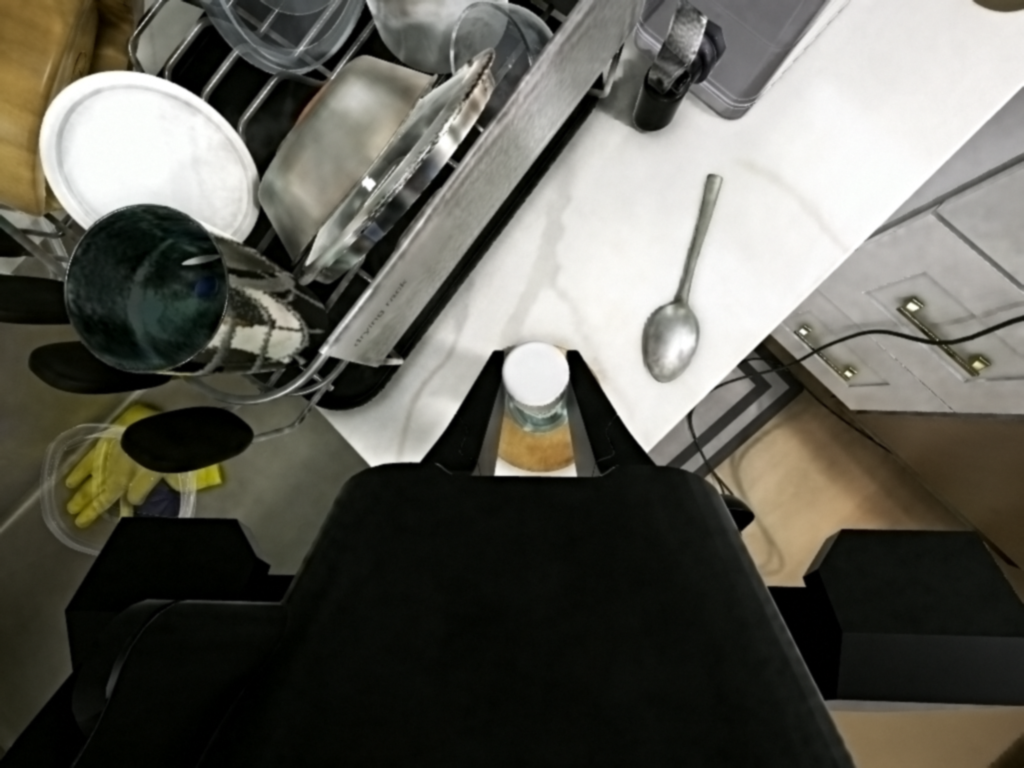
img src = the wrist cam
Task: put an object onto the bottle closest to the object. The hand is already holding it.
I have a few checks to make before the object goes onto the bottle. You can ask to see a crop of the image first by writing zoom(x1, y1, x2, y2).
zoom(490, 350, 590, 450)
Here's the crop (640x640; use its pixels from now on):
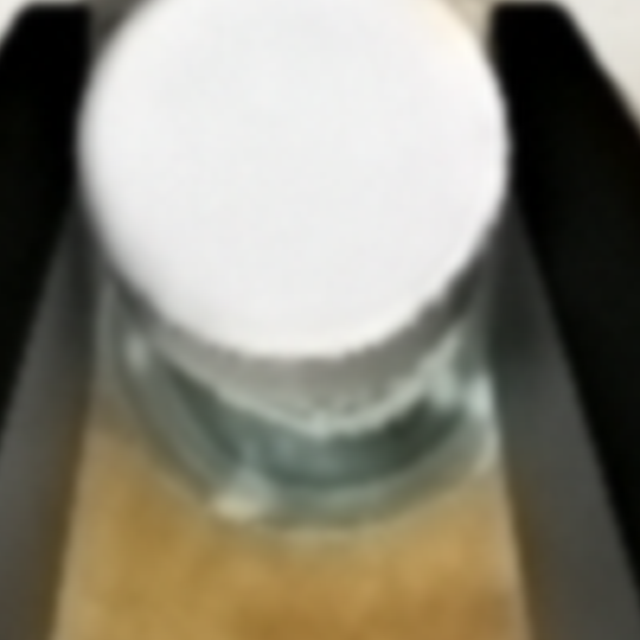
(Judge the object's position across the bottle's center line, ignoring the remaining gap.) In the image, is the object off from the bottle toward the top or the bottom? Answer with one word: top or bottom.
top
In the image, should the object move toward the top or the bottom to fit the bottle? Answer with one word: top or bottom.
bottom
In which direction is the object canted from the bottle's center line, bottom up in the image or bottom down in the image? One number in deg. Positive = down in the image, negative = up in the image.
7
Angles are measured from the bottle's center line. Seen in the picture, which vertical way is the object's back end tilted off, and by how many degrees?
Up, 7°
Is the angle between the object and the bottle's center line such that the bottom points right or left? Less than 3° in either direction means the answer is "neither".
neither
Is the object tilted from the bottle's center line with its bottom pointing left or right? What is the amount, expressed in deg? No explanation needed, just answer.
0°
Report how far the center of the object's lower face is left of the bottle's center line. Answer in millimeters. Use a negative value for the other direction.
1
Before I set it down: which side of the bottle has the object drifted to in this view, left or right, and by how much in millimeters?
Left, 1 millimeter
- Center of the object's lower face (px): (295, 213)
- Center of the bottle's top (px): (316, 300)
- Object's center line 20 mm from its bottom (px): (290, 149)
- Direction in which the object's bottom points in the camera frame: [0.07, 0.17, 0.98]
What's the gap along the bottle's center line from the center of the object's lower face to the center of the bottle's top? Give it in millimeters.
Unclear when looking along the axis: about 4 to 23 mm. A look from the side would settle it.
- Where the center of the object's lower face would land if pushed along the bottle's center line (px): (300, 226)
